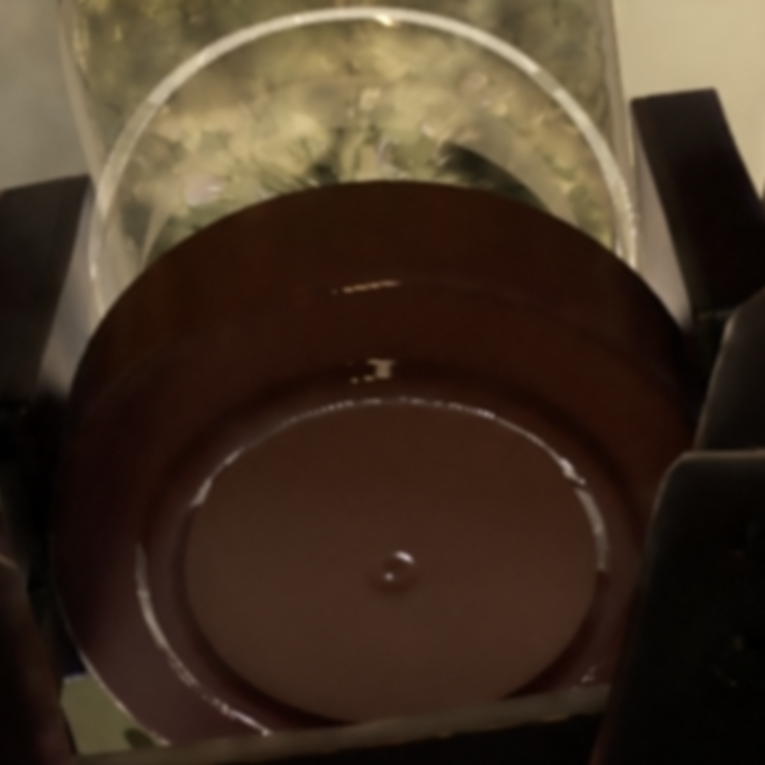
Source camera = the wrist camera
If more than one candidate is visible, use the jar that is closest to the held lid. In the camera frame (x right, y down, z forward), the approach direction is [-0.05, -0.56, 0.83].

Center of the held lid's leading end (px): [389, 461]
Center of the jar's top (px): [365, 334]
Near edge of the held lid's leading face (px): [389, 175]
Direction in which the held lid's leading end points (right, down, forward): [-0.06, -0.59, 0.80]
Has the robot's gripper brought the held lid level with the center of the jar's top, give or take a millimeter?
No
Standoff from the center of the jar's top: 5 mm
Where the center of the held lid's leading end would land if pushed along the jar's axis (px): [389, 422]
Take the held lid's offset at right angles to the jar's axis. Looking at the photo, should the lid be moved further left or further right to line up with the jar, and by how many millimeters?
Further left, 2 mm
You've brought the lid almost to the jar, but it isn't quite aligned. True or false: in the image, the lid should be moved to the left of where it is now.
True
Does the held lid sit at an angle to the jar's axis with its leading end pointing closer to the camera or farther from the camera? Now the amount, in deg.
2.3° closer
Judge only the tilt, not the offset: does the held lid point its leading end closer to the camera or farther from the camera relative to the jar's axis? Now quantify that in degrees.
2.3° closer
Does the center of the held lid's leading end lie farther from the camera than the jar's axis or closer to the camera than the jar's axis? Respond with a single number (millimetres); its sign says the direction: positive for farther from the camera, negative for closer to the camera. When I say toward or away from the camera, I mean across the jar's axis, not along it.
7
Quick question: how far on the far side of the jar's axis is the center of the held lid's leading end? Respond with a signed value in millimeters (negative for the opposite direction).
7
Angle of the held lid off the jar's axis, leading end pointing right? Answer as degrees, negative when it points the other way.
-0.6
